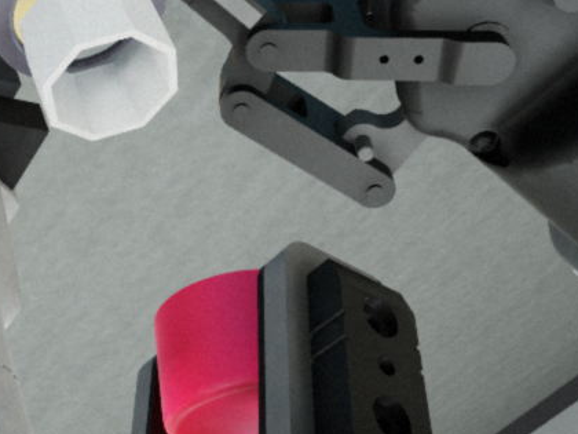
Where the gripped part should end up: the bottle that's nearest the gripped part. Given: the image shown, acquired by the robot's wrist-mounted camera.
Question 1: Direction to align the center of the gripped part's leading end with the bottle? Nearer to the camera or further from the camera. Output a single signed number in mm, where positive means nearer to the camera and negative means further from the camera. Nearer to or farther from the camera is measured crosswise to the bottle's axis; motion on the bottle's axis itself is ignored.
24

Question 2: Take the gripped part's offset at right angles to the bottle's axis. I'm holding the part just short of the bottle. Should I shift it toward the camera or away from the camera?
I should shift it toward the camera.

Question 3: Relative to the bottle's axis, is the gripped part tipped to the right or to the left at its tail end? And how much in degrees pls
13.6 degrees left
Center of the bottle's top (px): [112, 88]
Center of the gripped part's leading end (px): [242, 316]
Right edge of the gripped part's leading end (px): [330, 298]
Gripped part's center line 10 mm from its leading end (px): [251, 371]
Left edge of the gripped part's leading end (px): [156, 334]
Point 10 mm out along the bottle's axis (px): [130, 130]
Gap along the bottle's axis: 36 mm
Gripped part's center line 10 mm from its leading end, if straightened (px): [265, 367]
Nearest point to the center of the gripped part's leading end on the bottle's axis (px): [185, 257]
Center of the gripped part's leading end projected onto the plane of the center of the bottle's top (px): [171, 160]
